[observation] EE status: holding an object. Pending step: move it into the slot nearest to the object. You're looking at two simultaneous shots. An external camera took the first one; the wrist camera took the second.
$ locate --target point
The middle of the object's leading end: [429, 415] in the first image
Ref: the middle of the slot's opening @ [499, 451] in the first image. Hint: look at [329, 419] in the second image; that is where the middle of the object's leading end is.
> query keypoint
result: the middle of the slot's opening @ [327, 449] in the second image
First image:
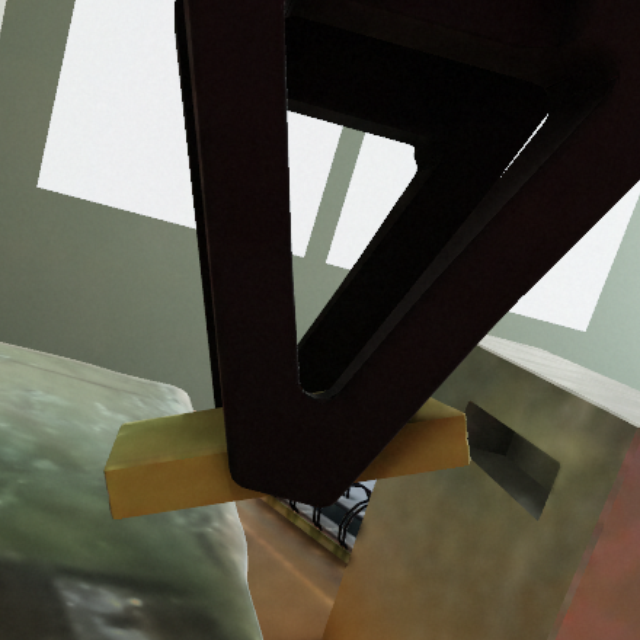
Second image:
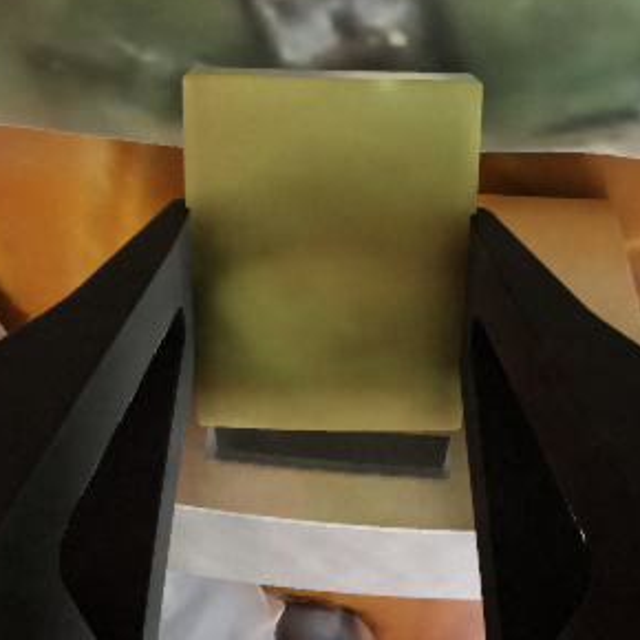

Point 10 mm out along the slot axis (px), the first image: [439, 436]
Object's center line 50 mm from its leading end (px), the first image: [120, 462]
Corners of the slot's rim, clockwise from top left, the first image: [469, 398], [561, 464], [538, 521], [453, 442]
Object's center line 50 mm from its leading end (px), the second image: [334, 80]
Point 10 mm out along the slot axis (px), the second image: [328, 414]
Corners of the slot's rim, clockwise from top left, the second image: [211, 414], [450, 436], [450, 480], [201, 457]
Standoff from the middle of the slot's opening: 12.6 mm
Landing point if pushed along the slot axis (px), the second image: [328, 464]
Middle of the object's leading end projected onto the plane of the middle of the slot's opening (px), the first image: [504, 434]
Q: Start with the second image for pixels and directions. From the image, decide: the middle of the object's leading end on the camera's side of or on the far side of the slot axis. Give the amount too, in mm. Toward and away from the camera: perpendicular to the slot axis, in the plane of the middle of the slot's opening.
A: Camera's side, 2.8 mm
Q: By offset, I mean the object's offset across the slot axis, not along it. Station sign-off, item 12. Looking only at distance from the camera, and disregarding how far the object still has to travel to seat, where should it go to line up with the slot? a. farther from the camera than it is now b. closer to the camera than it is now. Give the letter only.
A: a
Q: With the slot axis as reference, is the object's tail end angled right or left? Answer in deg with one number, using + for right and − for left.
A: -0.7
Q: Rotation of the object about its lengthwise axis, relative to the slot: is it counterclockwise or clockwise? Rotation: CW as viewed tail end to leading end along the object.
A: Counterclockwise
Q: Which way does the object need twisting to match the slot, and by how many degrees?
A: Clockwise, 5.1°
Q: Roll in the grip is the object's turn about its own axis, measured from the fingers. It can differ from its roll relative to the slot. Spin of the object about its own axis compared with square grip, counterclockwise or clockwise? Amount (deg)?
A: Counterclockwise, 0.1 deg
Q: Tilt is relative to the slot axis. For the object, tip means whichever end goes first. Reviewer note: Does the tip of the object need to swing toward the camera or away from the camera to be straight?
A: The tip needs to swing 23.4° away from the camera.
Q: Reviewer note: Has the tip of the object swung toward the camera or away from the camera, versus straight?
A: The tip has swung 23.4° toward the camera.
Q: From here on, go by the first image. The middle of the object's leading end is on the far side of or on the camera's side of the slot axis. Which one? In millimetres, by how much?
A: Camera's side, 0.2 mm
